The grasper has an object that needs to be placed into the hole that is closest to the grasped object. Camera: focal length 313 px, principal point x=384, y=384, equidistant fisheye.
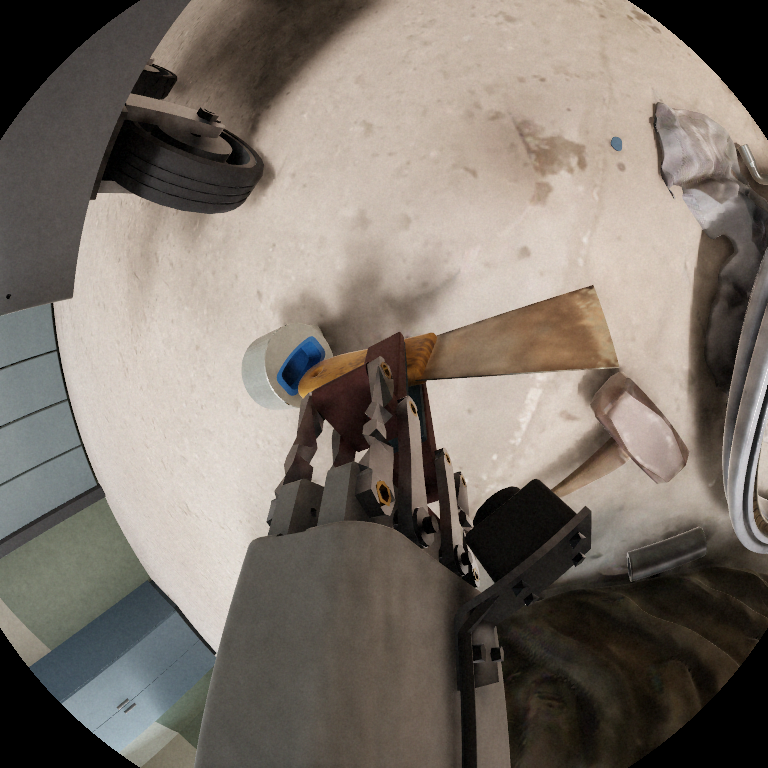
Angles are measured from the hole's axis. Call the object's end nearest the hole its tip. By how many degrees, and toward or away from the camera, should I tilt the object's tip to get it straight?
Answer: 3 degrees, away from the camera.
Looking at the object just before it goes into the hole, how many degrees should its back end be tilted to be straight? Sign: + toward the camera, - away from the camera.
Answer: +3°
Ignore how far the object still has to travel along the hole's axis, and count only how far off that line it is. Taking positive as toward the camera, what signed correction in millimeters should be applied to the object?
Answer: -2.9 mm
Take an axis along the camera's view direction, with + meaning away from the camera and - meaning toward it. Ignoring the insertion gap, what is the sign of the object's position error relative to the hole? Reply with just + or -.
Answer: -
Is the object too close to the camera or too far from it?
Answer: Too close
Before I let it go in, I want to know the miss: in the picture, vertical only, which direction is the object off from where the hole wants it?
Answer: Down
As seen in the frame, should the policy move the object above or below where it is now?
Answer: Above
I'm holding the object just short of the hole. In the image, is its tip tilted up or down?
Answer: Down
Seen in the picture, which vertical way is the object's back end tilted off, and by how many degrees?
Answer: Up, 2°
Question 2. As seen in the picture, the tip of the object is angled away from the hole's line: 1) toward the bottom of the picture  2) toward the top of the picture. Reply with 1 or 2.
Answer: 1
